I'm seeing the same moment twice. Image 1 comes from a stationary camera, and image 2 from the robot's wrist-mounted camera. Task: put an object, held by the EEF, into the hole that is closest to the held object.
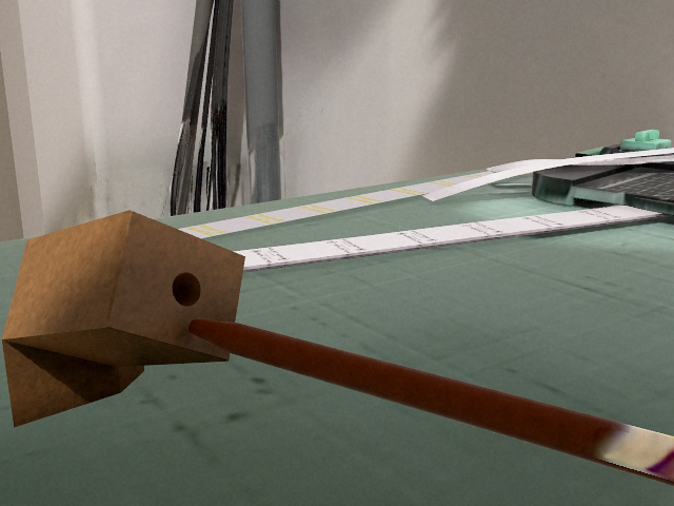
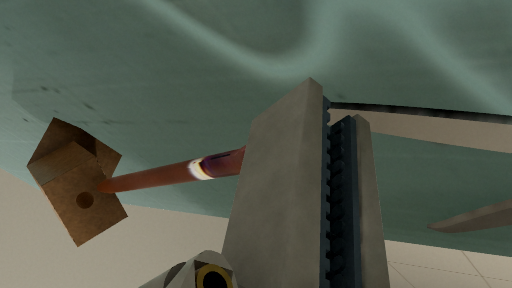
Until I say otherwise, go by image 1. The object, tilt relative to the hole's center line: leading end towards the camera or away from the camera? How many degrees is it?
towards, 6°
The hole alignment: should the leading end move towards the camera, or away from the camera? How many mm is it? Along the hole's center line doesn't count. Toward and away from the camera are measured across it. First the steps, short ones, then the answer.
Image 1: leading end at (194, 326), hole at (186, 289)
Image 2: leading end at (100, 187), hole at (85, 200)
Let g be the gap along the axis, d the offset away from image 1's camera, and s the offset downward in image 1
s ≈ 8.5 mm
In image 1 it looks 0.4 mm out along the axis: 0.6 g + 0.8 d - 0.03 s = 0.4
In image 2 it looks 0.3 mm out along the axis: 0.32 g - 0.94 d - 0.14 s = 0.3
Solving: g = 2.2 mm, d = -0.8 mm
So: away, 0.8 mm
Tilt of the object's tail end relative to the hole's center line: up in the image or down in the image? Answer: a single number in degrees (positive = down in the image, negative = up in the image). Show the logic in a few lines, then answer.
Leading end at (194, 326)
50 mm back along its center line: (387, 379)
If it were straight, that would be at (368, 309)
The difference has a component of 74.8 px down in the image
At about 5.6 px/mm, that's 74.8 / 5.6 = 13.4 mm
Its tail end leans asin(13.4 / 50) = 16° that way, so its leading end points up in the image
So: 16
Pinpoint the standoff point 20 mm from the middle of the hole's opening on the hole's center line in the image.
(245, 280)
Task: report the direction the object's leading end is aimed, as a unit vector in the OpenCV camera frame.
[-0.81, -0.14, 0.57]
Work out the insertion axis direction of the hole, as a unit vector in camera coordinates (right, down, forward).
[-0.74, 0.13, 0.66]
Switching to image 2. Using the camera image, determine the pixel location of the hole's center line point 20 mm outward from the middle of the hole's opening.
(95, 211)
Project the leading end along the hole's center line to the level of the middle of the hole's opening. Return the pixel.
(99, 186)
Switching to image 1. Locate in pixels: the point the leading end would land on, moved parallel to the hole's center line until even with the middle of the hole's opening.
(188, 327)
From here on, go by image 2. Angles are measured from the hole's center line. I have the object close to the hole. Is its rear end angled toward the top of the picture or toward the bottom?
Top
